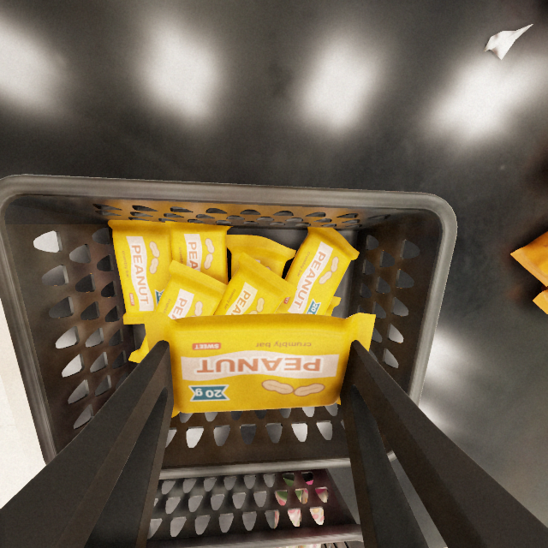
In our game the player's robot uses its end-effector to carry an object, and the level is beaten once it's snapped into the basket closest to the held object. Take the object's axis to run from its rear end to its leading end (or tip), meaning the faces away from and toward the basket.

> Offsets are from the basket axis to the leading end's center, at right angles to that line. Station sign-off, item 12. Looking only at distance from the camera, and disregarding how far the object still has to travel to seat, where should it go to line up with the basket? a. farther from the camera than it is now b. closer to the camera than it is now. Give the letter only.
a
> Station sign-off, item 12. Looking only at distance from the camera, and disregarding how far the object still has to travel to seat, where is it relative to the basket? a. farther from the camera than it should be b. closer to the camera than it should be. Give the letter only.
b
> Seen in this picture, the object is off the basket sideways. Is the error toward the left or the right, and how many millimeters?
Toward the right, 8.6 mm
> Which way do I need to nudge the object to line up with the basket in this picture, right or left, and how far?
Left, 8.6 mm
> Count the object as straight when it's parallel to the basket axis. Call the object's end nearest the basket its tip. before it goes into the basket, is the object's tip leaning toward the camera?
yes
